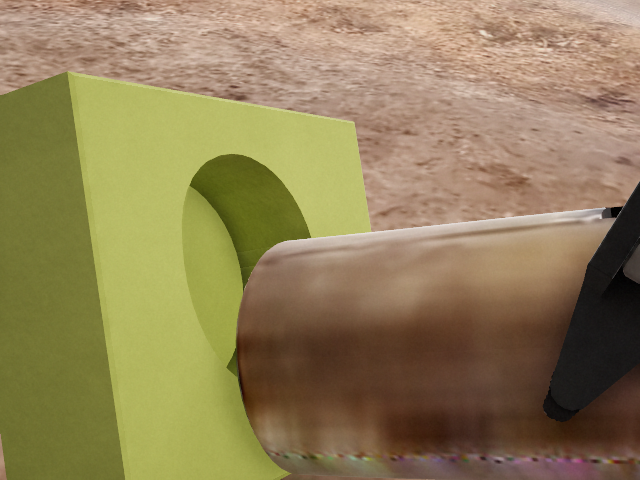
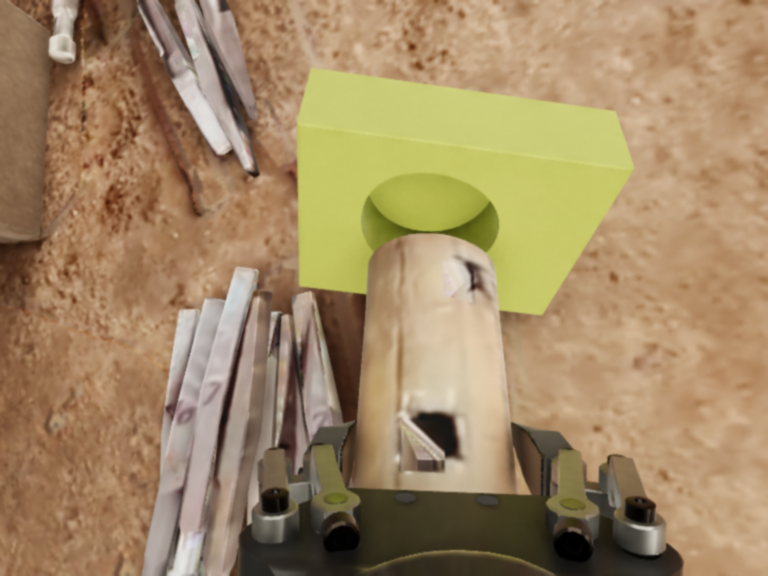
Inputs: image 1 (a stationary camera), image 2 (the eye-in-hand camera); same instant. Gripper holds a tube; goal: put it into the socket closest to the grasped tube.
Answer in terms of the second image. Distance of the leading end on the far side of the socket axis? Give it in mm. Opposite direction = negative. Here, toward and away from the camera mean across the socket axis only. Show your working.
The second image: leading end at [428, 271], socket at [426, 228]
The first image: leading end at [295, 356], socket at [256, 269]
Let g be the gap along the axis, d the offset away from the second image's camera, and s the offset to the right in the second image
s ≈ 1.4 mm
In the second image it looks 21.6 mm out along the axis: 0.72 g + 0.69 d = 21.6
In the first image it looks 25.9 mm across the axis (down is positive): 0.99 d - 0.15 s = 25.9
Solving: g = 4.7 mm, d = 26.4 mm
Final answer: 26.4
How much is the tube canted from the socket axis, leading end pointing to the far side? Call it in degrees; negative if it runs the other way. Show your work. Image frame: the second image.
If it were straight, the tube would be seen about 51° from end-on
It's seen about 55° from end-on
Its tail end leans 55 - 51 = 4° to the far side, so its leading end points to the near side
Final answer: -4
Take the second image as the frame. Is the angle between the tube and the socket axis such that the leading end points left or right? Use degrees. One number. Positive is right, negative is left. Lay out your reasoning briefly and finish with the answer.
Leading end at [428, 271]
50 mm back along its center line: [429, 363]
If it were straight, that would be at [427, 359]
The difference has a component of 2.0 px right
At about 2.26 px/mm, that's 2.0 / 2.26 = 0.9 mm
Its tail end leans asin(0.9 / 50) = 1° that way, so its leading end points left
Final answer: -1
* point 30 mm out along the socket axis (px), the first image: [349, 254]
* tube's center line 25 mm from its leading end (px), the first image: [375, 354]
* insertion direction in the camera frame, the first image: [-0.85, 0.15, 0.50]
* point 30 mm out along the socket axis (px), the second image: [425, 278]
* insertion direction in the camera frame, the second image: [0.06, -0.79, 0.60]
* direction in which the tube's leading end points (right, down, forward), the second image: [0.04, -0.83, 0.55]
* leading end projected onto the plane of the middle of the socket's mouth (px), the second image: [428, 264]
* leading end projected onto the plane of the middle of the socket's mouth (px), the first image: [281, 357]
